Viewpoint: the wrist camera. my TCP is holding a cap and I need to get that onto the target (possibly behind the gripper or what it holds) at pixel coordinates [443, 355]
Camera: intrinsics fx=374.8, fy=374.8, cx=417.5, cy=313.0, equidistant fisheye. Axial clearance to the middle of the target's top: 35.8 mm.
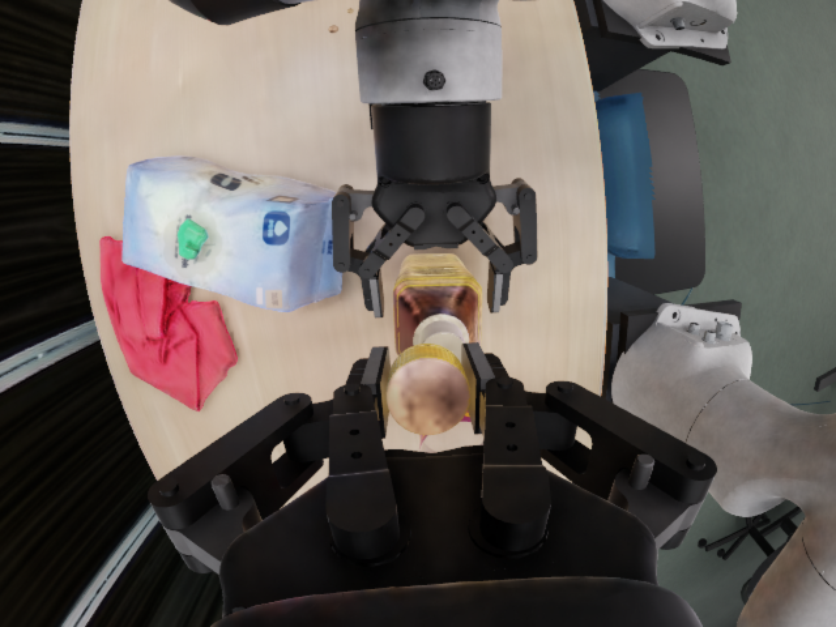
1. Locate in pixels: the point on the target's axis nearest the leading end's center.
(448, 387)
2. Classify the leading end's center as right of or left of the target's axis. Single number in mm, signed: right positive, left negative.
-8.8
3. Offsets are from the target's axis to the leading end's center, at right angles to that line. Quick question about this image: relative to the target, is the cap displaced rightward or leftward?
It's displaced leftward.
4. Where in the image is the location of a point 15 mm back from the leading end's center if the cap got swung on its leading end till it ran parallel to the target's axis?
(427, 397)
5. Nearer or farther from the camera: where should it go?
farther
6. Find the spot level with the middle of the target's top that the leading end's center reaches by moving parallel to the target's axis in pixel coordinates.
(425, 349)
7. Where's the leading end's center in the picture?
(426, 380)
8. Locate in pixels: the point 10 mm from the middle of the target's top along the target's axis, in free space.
(444, 363)
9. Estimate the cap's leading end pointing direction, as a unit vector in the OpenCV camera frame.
[0.00, -0.12, 0.99]
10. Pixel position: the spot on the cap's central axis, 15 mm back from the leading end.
(427, 391)
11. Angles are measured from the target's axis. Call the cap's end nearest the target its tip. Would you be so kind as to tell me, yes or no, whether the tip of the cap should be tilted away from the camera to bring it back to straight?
No
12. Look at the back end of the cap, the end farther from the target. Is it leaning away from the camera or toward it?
Toward it
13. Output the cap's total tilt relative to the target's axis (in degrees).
9.1
